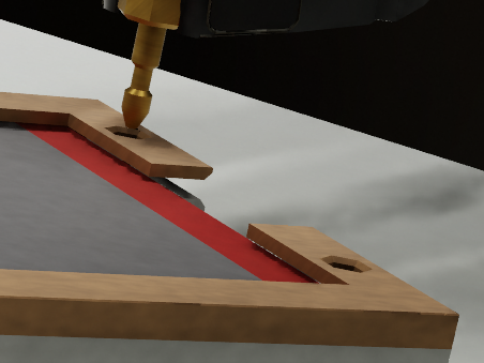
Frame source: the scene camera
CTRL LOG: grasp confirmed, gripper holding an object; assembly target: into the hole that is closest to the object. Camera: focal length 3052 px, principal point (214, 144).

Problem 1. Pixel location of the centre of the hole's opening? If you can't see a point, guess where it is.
(128, 132)
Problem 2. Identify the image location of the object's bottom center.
(131, 127)
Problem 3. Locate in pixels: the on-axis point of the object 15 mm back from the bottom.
(145, 59)
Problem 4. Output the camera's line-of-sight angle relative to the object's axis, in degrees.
77.2
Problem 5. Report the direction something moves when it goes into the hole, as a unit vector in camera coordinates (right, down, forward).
[-0.20, 0.96, 0.21]
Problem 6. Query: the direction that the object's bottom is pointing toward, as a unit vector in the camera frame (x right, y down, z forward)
[-0.21, 0.95, 0.22]
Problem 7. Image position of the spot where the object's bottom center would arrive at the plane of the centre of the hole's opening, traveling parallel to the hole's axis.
(129, 137)
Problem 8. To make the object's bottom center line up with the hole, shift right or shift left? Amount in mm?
0.5 mm left
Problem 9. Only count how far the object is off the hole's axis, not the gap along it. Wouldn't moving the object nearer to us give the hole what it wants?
No
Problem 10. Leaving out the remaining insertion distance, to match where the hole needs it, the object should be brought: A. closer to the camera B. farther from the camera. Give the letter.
B
